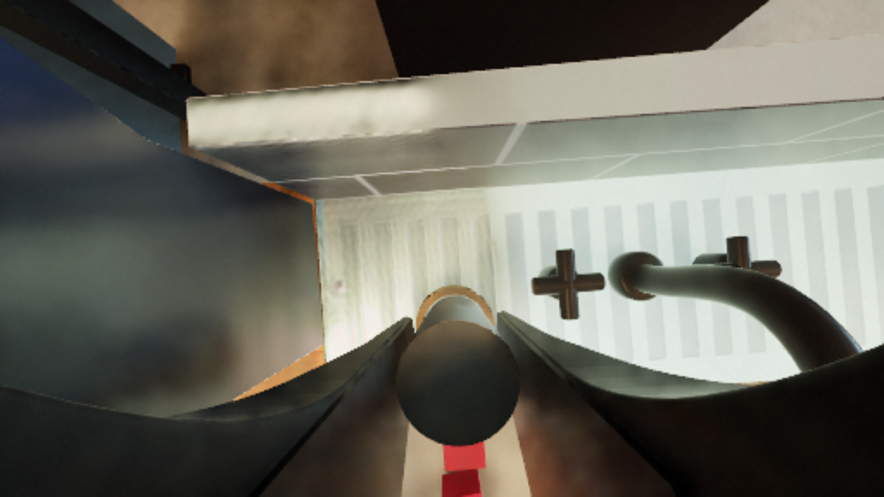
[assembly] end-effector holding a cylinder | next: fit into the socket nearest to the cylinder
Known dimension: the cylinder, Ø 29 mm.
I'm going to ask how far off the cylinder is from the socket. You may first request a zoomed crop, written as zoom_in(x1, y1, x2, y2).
zoom_in(320, 220, 540, 440)
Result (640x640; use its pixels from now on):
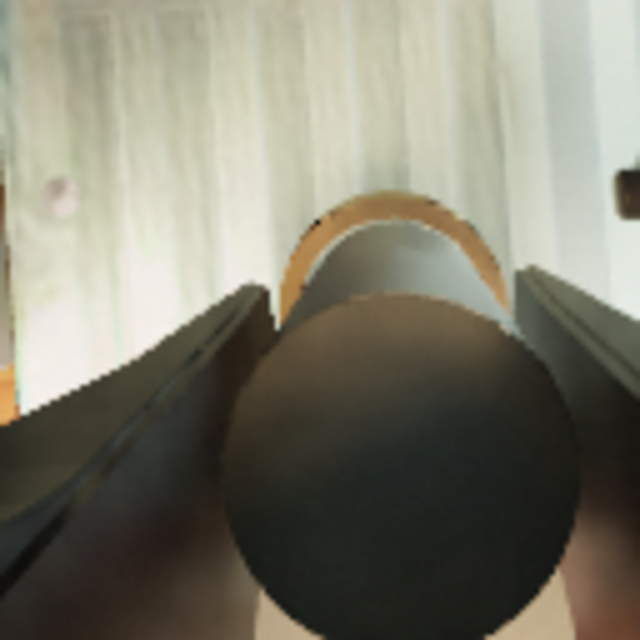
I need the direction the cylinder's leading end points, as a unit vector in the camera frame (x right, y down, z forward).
[0.03, 0.07, 1.00]
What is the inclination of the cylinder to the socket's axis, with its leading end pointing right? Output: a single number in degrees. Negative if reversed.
+2
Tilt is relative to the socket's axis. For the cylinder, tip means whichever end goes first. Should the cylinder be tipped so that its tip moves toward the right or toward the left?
Its tip should move toward the left.
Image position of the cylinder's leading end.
(395, 309)
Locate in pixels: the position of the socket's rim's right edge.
(488, 313)
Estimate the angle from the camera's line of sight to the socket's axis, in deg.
12
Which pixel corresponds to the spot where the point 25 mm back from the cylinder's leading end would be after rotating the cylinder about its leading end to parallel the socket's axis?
(401, 344)
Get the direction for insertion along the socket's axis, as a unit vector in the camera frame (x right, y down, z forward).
[0.00, 0.02, 1.00]
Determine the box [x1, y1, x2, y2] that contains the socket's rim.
[300, 219, 485, 406]
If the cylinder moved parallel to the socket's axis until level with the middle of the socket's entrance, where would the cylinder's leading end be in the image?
(393, 299)
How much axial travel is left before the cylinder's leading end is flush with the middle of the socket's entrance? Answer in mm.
Can't tell exactly from nearly end-on: roughly 0 to 17 mm. A look from the side would help.
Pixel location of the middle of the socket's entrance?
(393, 313)
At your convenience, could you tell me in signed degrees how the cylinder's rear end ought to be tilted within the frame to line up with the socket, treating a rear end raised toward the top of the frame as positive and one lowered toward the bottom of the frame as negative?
-3°
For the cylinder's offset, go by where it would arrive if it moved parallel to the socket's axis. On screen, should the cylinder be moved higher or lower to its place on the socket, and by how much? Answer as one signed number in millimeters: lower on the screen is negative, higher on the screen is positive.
-2.5 mm
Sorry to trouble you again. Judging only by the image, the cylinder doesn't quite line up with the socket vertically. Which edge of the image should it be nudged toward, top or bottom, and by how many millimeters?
Bottom, 2.5 mm
